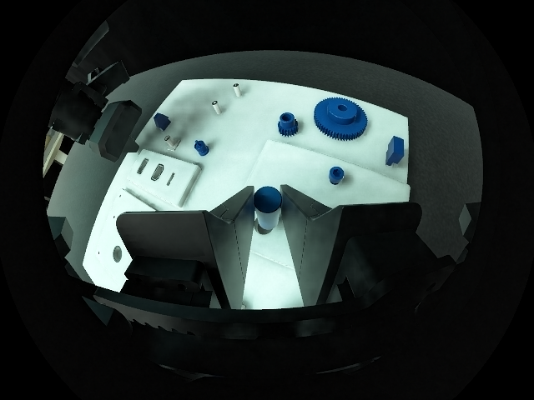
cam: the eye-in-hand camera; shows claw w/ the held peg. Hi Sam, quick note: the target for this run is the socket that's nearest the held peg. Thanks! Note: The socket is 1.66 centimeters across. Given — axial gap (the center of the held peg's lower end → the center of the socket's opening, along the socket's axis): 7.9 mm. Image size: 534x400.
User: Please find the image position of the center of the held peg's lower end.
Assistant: (268, 220)
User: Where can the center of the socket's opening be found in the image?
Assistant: (263, 224)
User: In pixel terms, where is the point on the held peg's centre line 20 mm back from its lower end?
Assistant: (268, 213)
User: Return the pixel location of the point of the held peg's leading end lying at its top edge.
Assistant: (268, 210)
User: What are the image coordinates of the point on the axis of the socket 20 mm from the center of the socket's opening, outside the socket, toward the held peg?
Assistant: (258, 219)
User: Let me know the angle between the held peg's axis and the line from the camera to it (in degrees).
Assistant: 13 degrees
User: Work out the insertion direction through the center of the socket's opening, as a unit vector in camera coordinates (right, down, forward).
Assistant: [0.17, 0.32, 0.93]
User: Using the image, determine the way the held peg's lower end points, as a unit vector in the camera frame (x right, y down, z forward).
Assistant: [0.01, 0.33, 0.94]
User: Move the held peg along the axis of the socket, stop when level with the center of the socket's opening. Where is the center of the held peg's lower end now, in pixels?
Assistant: (269, 222)
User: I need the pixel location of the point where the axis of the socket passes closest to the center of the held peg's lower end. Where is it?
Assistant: (262, 222)
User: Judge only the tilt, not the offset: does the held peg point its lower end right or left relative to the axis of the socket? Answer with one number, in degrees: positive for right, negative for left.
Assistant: -9
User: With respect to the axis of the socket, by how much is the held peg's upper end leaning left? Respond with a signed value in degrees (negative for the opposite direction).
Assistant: -9
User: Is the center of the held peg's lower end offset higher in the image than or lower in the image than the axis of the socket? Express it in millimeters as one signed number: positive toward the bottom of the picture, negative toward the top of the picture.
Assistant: -1.8
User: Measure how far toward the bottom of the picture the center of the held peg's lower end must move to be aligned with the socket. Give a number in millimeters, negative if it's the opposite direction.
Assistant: +1.8
